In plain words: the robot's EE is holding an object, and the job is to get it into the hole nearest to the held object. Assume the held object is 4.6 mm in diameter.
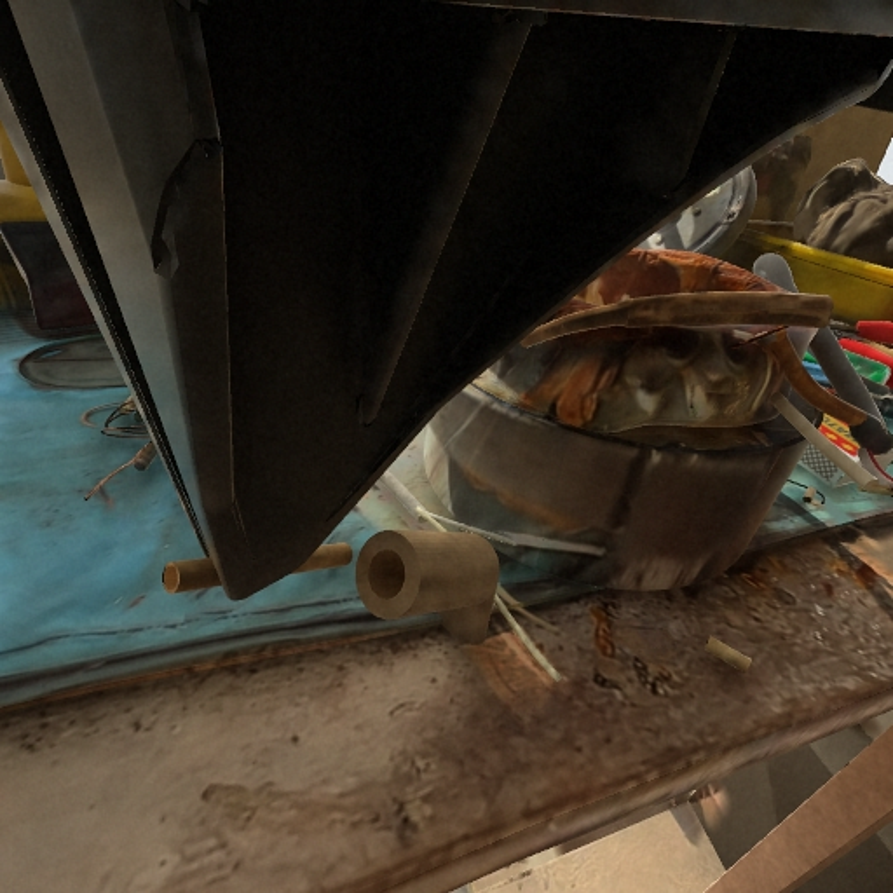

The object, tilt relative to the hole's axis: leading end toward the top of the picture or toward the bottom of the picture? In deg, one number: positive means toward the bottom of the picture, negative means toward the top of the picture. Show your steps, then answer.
Leading end at [344, 554]
30 mm back along its center line: [208, 572]
If it were straight, that would be at [205, 556]
The difference has a component of 16.5 px toward the bottom of the picture
At about 6.55 px/mm, that's 16.5 / 6.55 = 2.5 mm
Its back end leans asin(2.5 / 30) = 5° that way, so its leading end points toward the top of the picture
=> -5
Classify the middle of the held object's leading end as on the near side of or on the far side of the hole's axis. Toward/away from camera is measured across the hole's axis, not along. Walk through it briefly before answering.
Leading end at [344, 554], hole at [386, 573]
Gap along the axis ≈ 1.6 mm
Pushed straight in, it lands at [350, 554]
Its miss has a component of 35.9 px to the far side
Scale that way ≈ 3.65 px/mm
Offset = 35.9 / 3.65 = 9.8 mm
=> Far side
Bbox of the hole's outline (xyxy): [368, 549, 405, 598]
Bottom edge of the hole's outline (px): [386, 599]
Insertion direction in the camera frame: [0.57, 0.16, 0.81]
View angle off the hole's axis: 41°
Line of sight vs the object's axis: 44°
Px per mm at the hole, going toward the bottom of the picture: 5.3
